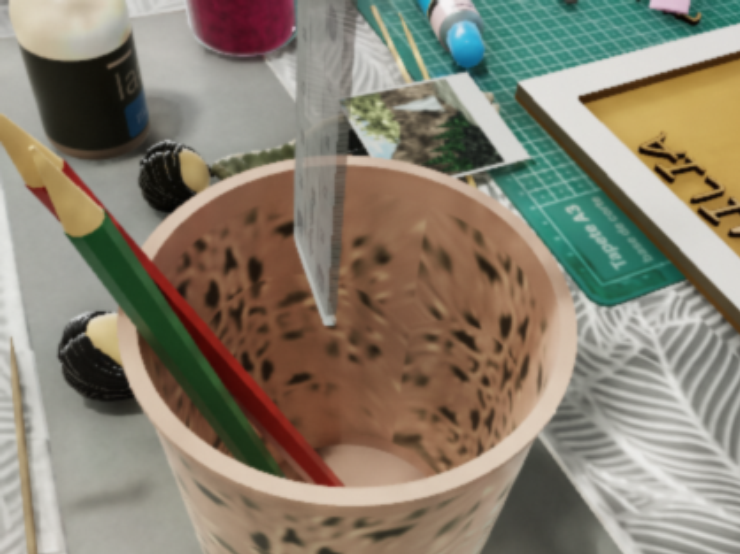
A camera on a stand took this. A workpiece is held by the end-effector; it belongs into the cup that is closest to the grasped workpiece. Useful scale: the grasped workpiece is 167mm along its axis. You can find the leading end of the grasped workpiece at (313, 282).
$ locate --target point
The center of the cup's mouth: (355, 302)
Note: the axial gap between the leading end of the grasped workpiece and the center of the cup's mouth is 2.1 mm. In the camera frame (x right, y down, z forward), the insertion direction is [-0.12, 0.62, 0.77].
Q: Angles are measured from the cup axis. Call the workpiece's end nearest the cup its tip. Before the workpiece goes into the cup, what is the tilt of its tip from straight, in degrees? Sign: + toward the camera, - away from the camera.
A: +6°
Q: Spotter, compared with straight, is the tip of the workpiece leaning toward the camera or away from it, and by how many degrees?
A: Toward the camera, 6°
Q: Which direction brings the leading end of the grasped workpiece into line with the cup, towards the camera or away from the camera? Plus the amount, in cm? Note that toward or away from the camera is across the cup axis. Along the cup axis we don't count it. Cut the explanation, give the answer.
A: towards, 0.3 cm
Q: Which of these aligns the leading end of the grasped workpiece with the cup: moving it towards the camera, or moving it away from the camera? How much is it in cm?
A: towards, 0.3 cm
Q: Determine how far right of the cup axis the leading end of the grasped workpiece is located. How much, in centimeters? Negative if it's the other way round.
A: -0.9
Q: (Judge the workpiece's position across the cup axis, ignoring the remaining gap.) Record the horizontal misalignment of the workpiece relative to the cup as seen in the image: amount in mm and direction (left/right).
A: 9 mm left
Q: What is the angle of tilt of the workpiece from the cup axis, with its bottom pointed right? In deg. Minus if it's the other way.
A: -2
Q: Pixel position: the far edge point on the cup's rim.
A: (355, 165)
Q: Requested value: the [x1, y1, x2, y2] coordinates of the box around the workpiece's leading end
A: [293, 238, 334, 330]
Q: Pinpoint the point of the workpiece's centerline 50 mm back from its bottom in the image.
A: (322, 53)
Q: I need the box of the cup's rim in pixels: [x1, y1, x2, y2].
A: [140, 165, 560, 486]
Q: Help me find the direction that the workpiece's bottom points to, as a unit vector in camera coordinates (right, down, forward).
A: [-0.14, 0.70, 0.70]
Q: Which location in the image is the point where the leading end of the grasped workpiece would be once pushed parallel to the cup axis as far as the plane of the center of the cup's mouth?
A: (313, 288)
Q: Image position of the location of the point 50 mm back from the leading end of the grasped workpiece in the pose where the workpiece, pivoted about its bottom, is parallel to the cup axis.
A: (311, 71)
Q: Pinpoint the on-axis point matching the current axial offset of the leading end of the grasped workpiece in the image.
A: (356, 295)
